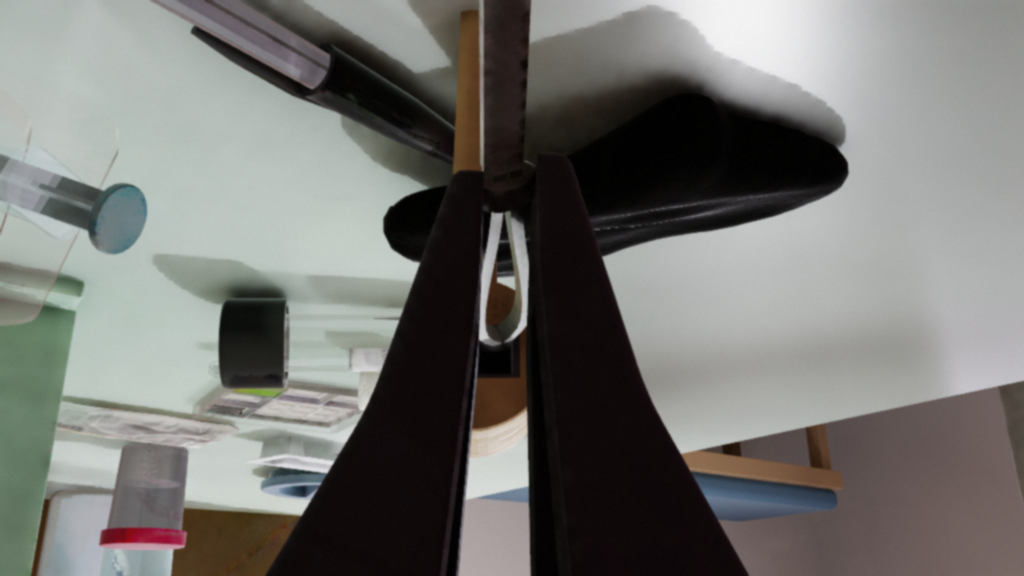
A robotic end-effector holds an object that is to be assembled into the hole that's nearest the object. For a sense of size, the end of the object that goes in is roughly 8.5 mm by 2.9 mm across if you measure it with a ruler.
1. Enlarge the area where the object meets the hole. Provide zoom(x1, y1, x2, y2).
zoom(400, 180, 640, 420)
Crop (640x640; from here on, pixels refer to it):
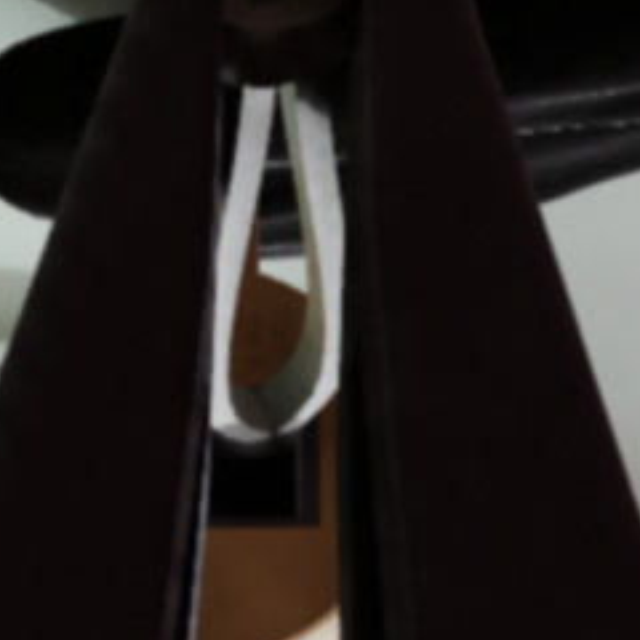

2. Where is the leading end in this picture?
(265, 413)

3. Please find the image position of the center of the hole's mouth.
(191, 457)

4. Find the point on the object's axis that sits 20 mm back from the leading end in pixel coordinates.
(269, 241)

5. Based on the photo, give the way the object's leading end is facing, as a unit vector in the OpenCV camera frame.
[-0.02, 0.48, 0.88]

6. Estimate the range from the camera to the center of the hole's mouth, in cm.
14.3 cm

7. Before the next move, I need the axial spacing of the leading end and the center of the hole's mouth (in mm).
7.5

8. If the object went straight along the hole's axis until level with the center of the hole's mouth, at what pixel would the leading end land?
(264, 452)

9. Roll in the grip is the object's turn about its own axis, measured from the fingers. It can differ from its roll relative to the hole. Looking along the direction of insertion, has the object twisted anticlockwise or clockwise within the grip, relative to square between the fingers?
anticlockwise

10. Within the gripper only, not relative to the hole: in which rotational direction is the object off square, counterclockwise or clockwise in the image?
Counterclockwise

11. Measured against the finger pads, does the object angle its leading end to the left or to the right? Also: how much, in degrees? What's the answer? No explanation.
1° right

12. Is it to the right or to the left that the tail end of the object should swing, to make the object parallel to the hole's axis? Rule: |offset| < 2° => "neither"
neither

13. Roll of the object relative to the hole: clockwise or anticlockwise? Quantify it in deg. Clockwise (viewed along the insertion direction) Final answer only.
18° anticlockwise

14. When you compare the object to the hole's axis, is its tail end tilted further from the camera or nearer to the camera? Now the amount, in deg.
7° further

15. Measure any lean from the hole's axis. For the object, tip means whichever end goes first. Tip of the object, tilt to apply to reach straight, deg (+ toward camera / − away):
-7°
